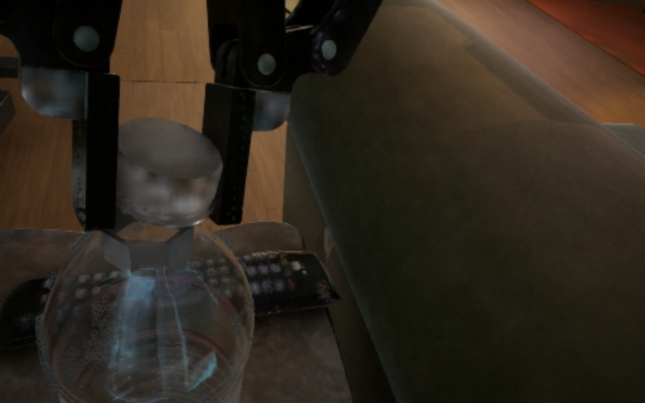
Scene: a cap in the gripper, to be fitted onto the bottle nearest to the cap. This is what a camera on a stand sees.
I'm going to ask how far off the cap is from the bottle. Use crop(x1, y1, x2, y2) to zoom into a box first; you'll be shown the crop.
crop(60, 60, 280, 280)
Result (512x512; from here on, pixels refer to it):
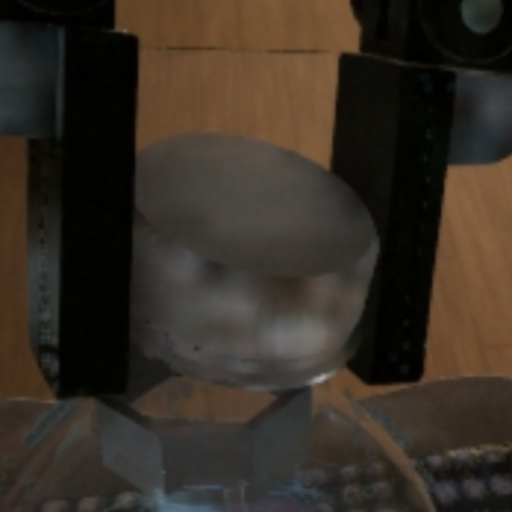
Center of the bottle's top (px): (204, 363)
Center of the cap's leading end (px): (234, 302)
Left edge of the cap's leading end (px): (92, 281)
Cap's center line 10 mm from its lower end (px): (254, 233)
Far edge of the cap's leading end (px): (228, 225)
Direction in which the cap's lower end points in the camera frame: [-0.40, 0.75, 0.53]
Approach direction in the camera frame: [-0.17, 0.76, 0.62]
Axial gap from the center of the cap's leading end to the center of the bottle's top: 6 mm
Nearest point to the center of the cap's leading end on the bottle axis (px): (201, 324)
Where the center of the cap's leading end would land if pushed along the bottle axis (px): (235, 340)

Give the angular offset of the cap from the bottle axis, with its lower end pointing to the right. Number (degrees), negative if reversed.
-15

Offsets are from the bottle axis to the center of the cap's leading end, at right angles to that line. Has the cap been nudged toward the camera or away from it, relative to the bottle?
Away from it

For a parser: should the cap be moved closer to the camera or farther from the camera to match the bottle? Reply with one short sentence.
It should be moved closer to the camera.
